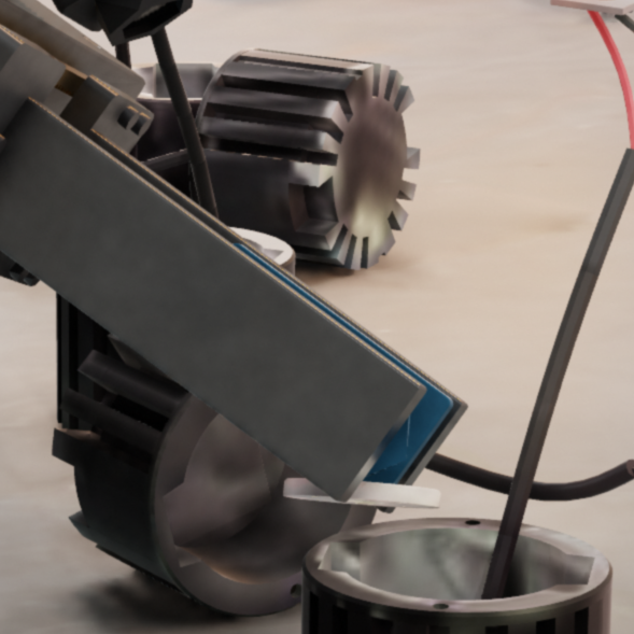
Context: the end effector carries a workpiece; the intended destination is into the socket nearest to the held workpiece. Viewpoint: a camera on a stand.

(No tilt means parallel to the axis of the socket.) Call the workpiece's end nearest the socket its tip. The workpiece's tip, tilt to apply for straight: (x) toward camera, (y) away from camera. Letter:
y
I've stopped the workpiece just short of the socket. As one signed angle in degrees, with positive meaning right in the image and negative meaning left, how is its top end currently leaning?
3°
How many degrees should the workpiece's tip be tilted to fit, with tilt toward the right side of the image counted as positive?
3°
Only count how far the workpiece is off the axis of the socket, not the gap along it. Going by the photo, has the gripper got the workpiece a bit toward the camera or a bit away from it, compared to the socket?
A bit away from the camera, 2.4 mm.
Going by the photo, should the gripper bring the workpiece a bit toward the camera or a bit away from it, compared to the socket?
A bit toward the camera, 2.4 mm.
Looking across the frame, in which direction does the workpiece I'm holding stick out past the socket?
To the left.
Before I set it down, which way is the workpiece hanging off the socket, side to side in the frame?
Left
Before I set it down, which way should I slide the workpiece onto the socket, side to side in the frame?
Right
